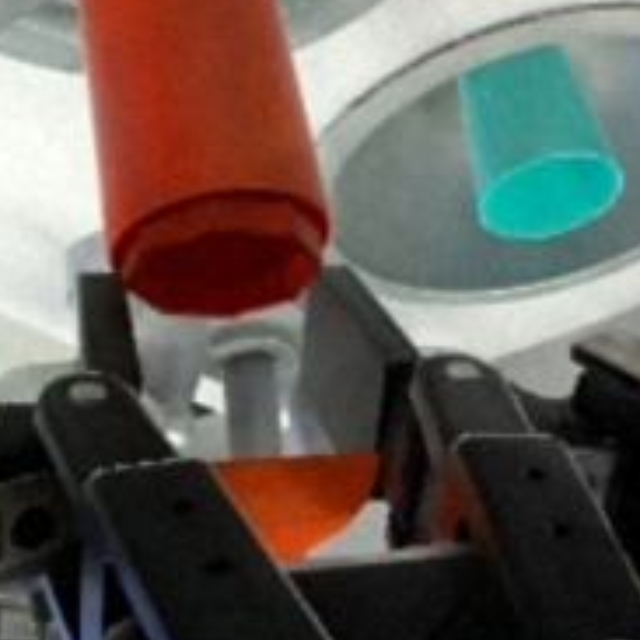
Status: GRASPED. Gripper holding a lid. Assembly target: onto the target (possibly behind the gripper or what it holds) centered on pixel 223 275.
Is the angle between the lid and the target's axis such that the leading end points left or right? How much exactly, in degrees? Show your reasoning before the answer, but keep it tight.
Leading end at [249, 460]
10 mm back along its center line: [250, 534]
If it were straight, that would be at [253, 531]
The difference has a component of 2.9 px left
At about 7.52 px/mm, that's 2.9 / 7.52 = 0.4 mm
Its back end leans asin(0.4 / 10) = 2° that way, so its leading end points right
Answer: 2° right
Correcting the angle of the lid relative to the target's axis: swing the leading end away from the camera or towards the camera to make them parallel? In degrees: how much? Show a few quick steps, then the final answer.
If it were straight, the lid would be seen about 72° from end-on
It's seen about 87° from end-on
Its back end leans 87 - 72 = 15° away from the camera, so its leading end points towards the camera
Answer: 15° away
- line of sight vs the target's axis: 62°
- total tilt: 16°
